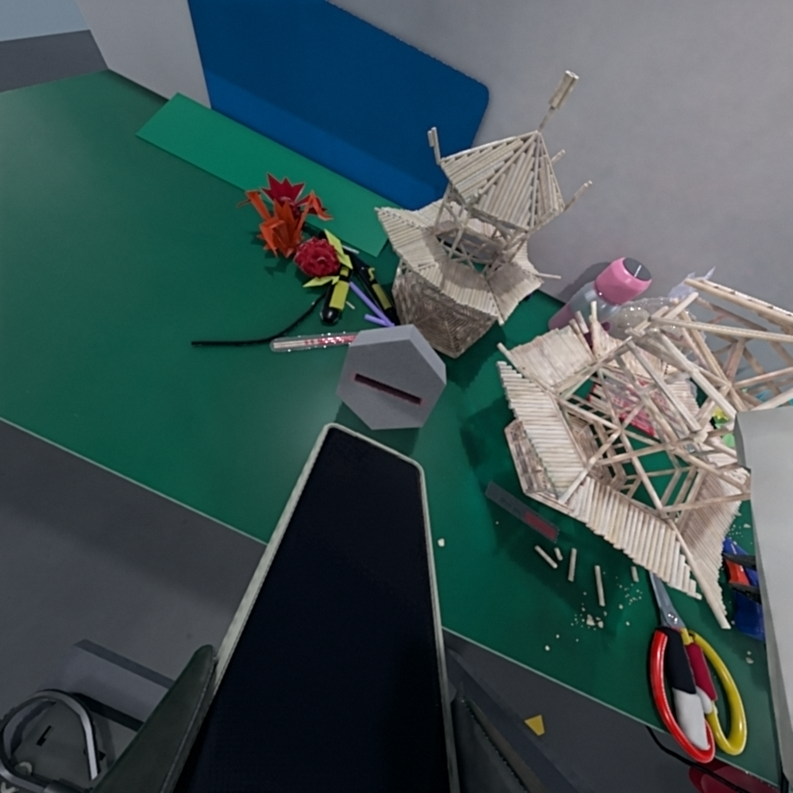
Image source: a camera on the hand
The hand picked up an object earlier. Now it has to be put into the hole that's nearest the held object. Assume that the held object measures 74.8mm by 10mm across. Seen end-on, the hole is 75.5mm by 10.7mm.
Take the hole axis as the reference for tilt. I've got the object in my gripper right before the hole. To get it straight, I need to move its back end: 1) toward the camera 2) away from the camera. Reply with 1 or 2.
2

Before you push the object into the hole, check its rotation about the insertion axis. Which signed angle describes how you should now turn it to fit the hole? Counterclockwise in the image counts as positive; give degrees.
+10°

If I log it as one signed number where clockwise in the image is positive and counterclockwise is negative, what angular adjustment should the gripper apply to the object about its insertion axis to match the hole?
-10°

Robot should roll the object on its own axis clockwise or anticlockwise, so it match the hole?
anticlockwise

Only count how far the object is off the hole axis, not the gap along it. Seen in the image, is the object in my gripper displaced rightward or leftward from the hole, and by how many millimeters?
Rightward, 3.1 mm

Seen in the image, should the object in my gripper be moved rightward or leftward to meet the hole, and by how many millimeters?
Leftward, 3.1 mm

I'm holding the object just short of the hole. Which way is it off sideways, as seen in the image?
Right.

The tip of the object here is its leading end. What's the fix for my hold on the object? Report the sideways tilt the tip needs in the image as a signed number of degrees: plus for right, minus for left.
5°

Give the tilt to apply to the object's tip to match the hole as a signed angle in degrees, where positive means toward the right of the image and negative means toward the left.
+5°

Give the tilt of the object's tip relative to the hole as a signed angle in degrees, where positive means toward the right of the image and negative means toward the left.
-5°

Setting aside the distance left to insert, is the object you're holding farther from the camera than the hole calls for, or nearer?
Nearer
